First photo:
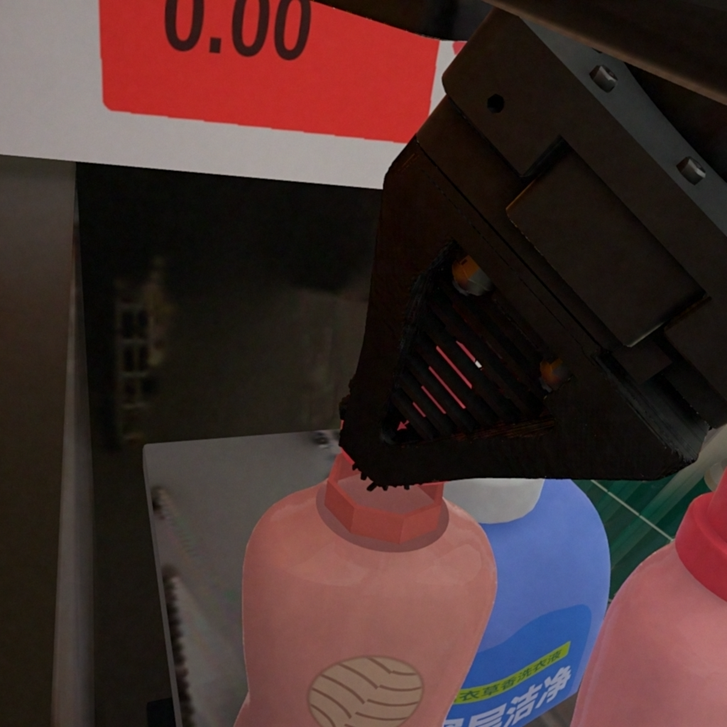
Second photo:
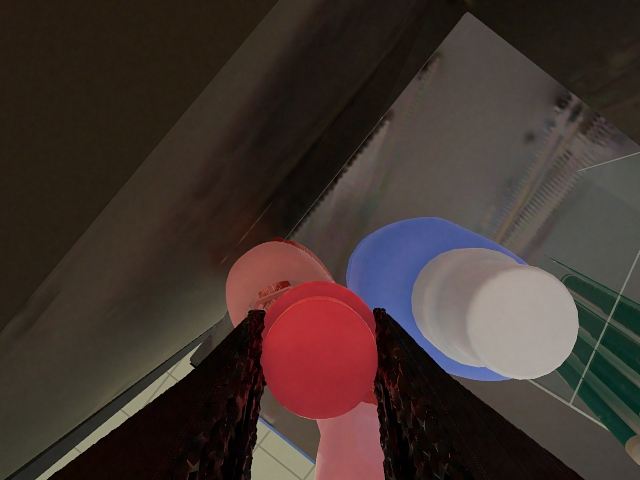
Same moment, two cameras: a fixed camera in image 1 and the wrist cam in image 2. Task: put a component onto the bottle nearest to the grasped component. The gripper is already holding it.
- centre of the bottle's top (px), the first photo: [387, 478]
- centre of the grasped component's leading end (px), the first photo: [409, 445]
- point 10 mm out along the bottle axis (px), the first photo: [393, 445]
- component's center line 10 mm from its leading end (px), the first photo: [412, 411]
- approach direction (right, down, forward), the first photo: [-0.13, 0.88, 0.45]
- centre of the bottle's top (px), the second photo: [288, 334]
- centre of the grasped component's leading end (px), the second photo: [319, 337]
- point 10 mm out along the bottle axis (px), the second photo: [285, 343]
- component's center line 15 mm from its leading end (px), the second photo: [319, 348]
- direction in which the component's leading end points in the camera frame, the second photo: [-0.01, 0.12, 0.99]
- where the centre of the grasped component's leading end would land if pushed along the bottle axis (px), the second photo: [319, 333]
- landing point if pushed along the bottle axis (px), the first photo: [406, 460]

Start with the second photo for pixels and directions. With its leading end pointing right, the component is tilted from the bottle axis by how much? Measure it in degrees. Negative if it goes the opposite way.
1

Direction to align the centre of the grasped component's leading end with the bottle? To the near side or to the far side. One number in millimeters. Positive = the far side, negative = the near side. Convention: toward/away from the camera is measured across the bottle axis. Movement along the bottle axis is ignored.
1.6

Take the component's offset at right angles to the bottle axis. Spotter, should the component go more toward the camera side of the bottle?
No

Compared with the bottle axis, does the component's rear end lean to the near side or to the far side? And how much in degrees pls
5° to the near side
